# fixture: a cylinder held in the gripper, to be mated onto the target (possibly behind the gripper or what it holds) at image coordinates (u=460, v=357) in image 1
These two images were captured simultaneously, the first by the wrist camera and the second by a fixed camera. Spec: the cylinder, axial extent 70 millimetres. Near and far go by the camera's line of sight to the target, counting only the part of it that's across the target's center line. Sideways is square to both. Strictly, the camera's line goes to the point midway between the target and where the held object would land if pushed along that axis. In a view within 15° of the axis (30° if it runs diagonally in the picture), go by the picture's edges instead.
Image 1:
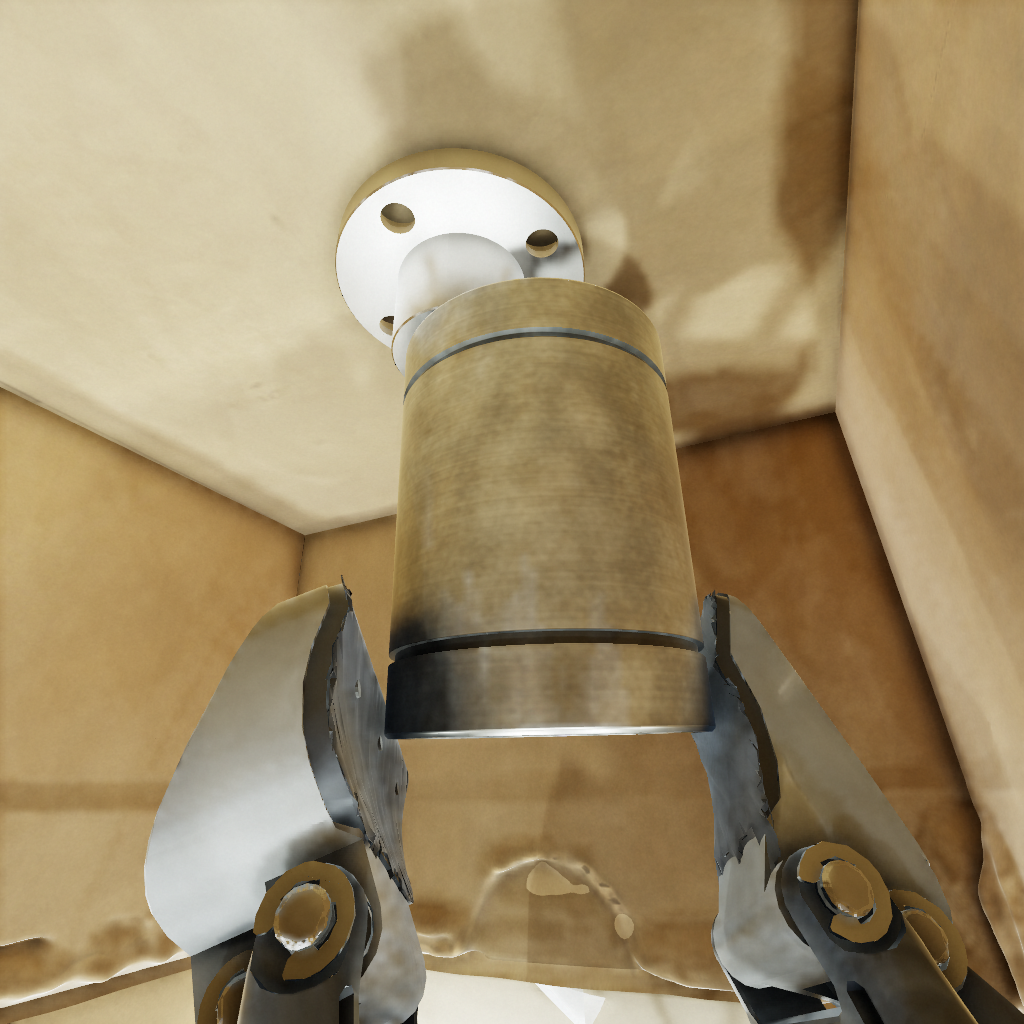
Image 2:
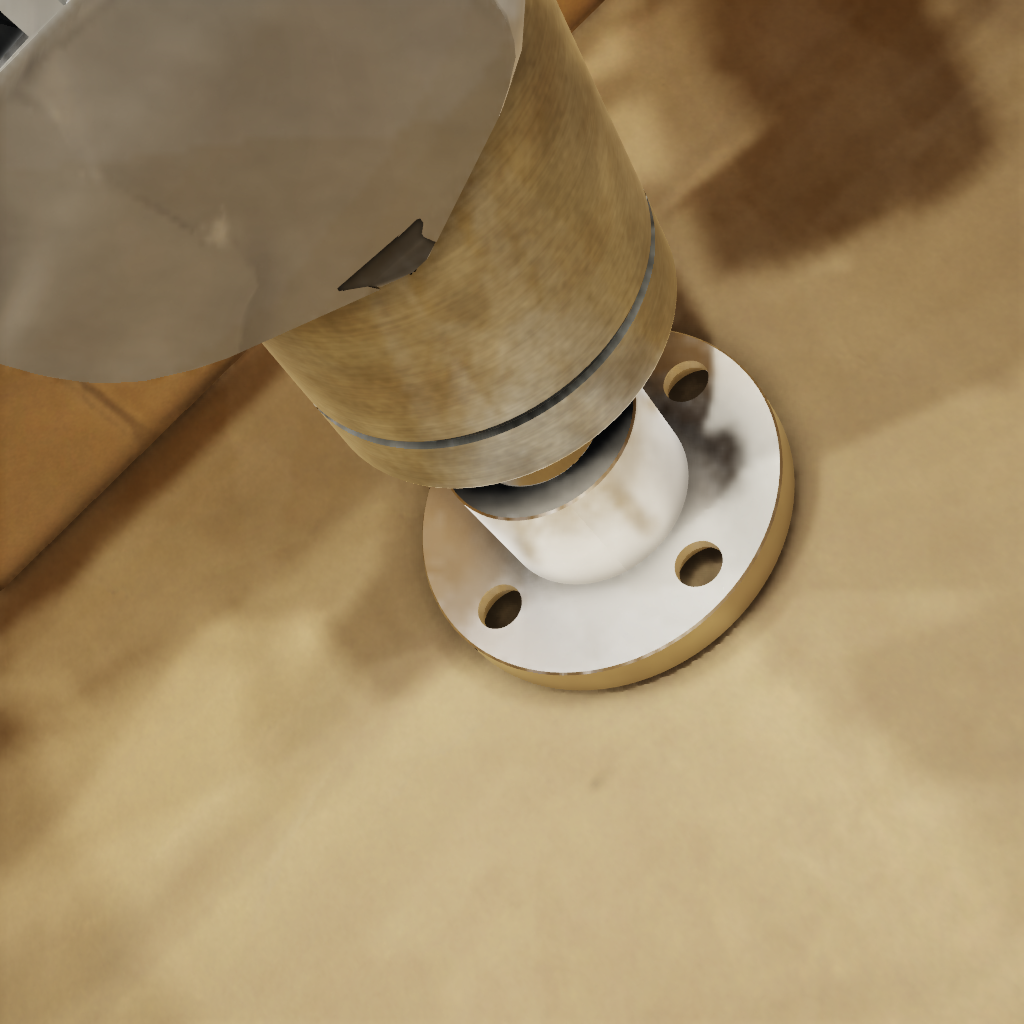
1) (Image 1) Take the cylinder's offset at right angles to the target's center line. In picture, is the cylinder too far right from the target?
Yes

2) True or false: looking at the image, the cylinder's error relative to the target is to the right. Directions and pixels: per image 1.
True

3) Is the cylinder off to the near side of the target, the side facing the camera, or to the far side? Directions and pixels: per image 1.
near

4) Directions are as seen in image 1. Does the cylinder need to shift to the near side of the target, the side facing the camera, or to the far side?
far

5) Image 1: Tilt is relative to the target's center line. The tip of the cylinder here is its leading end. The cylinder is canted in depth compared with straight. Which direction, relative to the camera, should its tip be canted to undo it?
Away from the camera
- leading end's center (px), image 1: [532, 369]
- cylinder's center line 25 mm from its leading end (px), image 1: [537, 479]
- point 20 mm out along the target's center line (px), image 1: [457, 438]
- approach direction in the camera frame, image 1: [-0.02, -0.90, 0.44]
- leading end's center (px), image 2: [495, 325]
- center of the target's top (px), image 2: [535, 423]
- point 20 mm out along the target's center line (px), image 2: [468, 344]
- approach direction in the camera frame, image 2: [0.42, 0.45, 0.79]
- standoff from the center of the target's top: 3.9 mm
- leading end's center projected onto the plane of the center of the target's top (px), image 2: [507, 340]
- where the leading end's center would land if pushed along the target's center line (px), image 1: [531, 354]
